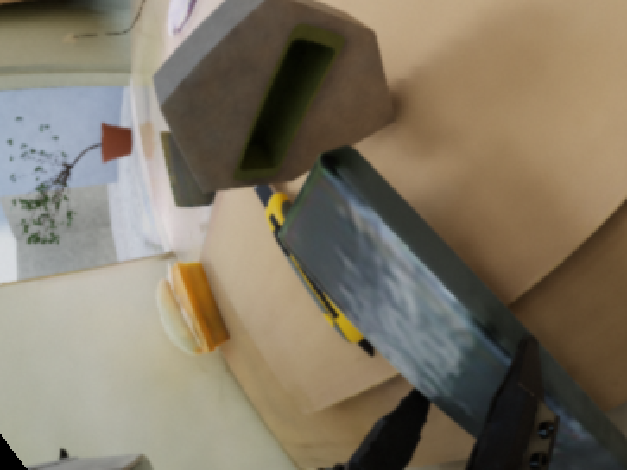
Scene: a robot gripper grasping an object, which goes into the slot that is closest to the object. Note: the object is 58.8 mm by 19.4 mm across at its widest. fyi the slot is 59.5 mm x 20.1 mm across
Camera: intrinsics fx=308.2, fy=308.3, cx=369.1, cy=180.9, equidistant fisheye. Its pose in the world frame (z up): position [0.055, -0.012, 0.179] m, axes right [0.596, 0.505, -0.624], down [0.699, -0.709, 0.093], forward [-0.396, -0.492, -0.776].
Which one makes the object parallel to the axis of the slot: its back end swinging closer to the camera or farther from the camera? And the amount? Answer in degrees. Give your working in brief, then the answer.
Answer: If it were straight, the object would be seen about 61° from end-on
It's seen about 71° from end-on
Its back end leans 71 - 61 = 10° farther from the camera, so its leading end points closer to the camera
So: 10° closer

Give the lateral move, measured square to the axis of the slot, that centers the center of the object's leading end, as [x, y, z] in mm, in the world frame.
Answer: [0.0, 30.0, 17.7]

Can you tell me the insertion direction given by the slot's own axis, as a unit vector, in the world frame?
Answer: [-1.00, 0.00, 0.00]

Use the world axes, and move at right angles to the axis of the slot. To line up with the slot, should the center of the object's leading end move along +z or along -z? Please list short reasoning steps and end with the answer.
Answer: Move right ≈ 10.9 mm, along [0.00, 0.75, -0.66]
Move farther from the camera ≈ -33.1 mm, along [0.00, -0.66, -0.75]
z: 10.9 × -0.66 + -33.1 × -0.75 = 17.6 mm
So: +z

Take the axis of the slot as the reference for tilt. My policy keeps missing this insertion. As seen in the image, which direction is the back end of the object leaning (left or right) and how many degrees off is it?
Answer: Right, 5 degrees

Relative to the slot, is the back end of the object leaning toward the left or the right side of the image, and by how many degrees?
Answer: Toward the right side, 5 degrees

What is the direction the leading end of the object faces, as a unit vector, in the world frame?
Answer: [-0.98, 0.05, 0.18]

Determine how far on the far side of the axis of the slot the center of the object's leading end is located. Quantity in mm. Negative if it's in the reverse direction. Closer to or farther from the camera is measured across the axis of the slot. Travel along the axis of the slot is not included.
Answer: 33.1

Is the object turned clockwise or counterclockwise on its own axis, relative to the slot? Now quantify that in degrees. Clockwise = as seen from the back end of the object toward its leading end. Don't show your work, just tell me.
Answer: 6° counterclockwise

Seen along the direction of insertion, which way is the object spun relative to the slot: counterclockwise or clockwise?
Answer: It's spun counterclockwise.

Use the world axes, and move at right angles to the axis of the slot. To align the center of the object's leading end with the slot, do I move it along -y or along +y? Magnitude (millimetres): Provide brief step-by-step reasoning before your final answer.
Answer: Move right ≈ 10.9 mm, along [0.00, 0.75, -0.66]
Move farther from the camera ≈ -33.1 mm, along [0.00, -0.66, -0.75]
y: 10.9 × 0.75 + -33.1 × -0.66 = 30.0 mm
So: 30.0 mm +y
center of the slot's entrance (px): x=283, y=112
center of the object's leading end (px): x=307, y=192
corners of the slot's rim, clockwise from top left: x=293, y=36, x=337, y=48, x=277, y=167, x=238, y=171
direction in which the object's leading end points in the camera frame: [-0.67, -0.71, 0.22]
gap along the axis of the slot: 16.3 mm
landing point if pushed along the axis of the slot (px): x=290, y=167
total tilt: 11°
